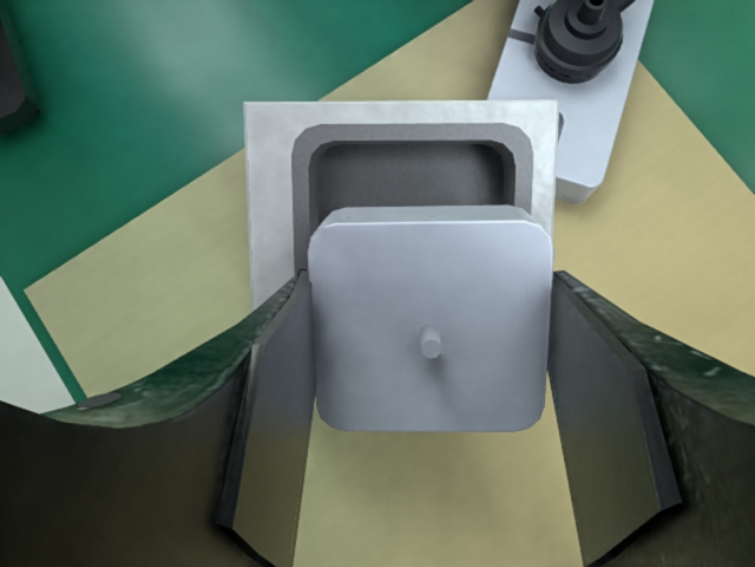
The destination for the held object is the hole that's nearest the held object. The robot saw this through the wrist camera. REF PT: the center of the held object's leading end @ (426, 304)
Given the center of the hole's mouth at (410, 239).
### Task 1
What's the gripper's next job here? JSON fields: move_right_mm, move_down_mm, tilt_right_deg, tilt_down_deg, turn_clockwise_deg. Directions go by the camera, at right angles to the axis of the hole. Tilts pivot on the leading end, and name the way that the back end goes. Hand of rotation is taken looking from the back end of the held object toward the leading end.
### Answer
{"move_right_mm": -4.1, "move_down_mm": -16.3, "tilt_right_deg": 1, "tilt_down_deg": -6, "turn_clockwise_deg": 1}
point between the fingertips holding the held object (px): (428, 267)
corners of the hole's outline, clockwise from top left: (307, 140), (517, 139), (509, 333), (311, 331)
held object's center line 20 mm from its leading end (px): (429, 330)
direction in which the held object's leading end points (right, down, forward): [0.05, -0.28, 0.96]
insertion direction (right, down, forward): [0.04, -0.18, 0.98]
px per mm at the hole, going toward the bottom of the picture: 3.6
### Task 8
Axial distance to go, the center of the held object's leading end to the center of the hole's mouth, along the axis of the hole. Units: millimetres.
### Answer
Hard to tell when looking along the axis: roughly 0 to 12 mm. A look from the side would settle it.
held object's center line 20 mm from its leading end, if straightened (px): (430, 322)
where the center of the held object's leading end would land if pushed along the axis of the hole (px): (425, 296)
